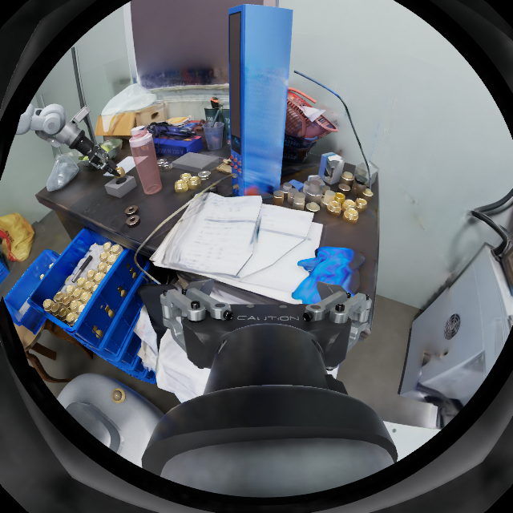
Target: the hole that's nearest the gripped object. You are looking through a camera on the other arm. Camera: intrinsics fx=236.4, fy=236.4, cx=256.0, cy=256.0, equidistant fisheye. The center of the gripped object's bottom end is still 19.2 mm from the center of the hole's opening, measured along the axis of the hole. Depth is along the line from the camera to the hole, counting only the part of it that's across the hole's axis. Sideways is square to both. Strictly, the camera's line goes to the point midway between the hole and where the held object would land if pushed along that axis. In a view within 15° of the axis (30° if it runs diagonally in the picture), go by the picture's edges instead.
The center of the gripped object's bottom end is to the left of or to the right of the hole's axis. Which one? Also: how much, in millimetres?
Can't tell exactly from this view: probably between 5.0 mm left and 10.0 mm right. I'd look again from closer, or from another side.
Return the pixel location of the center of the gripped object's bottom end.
(119, 175)
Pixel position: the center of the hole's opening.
(121, 181)
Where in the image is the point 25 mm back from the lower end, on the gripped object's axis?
(118, 169)
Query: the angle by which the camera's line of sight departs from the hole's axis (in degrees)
66.3°
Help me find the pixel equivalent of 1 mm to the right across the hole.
0.3
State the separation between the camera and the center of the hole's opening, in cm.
84.8 cm
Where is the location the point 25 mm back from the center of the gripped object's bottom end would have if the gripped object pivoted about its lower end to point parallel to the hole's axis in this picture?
(117, 169)
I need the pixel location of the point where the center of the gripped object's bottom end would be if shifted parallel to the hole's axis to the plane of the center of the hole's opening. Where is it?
(121, 180)
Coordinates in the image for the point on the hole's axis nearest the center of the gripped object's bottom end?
(119, 176)
